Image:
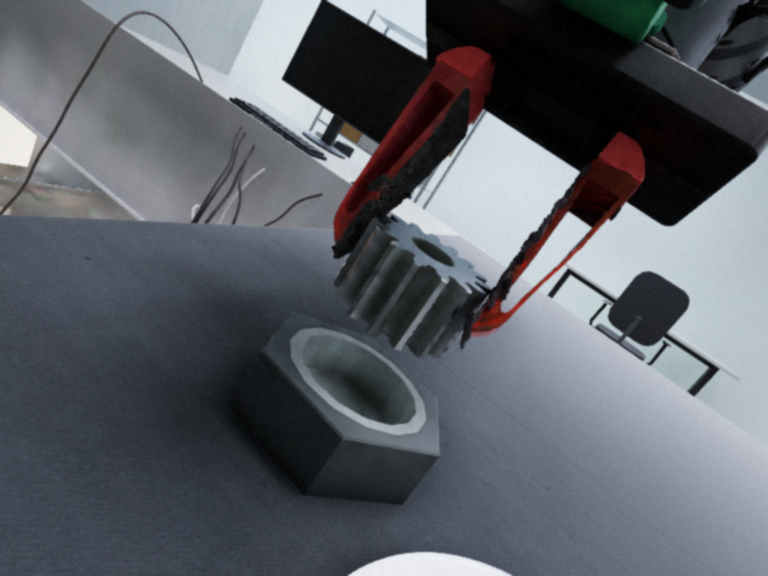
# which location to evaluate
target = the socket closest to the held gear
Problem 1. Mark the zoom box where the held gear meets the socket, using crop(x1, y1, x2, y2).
crop(210, 200, 480, 470)
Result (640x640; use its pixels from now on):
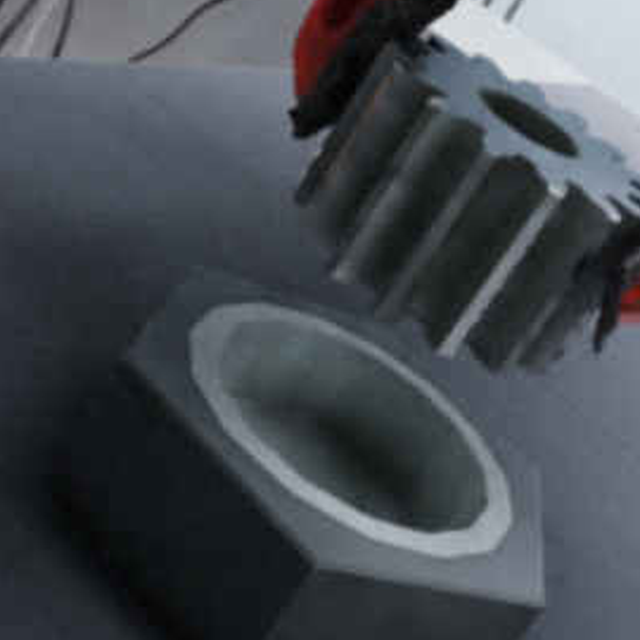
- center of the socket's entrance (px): (356, 418)
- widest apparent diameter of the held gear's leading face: 312 px
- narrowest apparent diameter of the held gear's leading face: 119 px
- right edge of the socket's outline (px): (487, 507)
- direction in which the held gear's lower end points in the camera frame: [-0.51, 0.79, 0.34]
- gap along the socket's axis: 0.0225 m
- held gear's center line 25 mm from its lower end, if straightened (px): (528, 120)
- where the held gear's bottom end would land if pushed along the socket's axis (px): (344, 397)
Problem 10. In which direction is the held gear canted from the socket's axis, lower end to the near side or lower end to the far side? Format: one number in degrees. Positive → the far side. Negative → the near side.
4
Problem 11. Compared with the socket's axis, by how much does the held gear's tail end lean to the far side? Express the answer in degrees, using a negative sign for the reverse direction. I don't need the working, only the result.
-4
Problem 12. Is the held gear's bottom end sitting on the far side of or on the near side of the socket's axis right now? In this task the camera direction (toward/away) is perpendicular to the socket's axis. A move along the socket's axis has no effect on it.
far side
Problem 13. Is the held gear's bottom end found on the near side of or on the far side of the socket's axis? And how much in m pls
far side, 0.0033 m
